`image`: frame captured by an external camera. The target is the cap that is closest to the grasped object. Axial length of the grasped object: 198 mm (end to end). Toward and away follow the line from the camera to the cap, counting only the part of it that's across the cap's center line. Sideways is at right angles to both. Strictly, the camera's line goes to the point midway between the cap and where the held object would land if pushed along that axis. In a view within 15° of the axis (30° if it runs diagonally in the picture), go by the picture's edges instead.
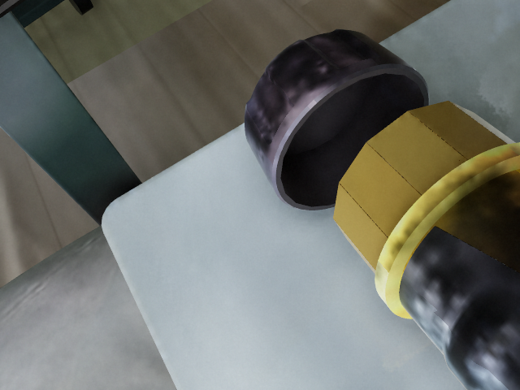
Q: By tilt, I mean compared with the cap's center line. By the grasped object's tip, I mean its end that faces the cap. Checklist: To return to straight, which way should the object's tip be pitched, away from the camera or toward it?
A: The tip should be pitched 6.0° toward the camera.
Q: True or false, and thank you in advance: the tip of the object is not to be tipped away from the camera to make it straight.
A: True
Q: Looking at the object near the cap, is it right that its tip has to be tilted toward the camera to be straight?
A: Yes
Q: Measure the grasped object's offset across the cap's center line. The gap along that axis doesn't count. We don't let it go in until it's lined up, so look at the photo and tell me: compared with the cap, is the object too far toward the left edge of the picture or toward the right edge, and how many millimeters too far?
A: Toward the right edge, 5 mm
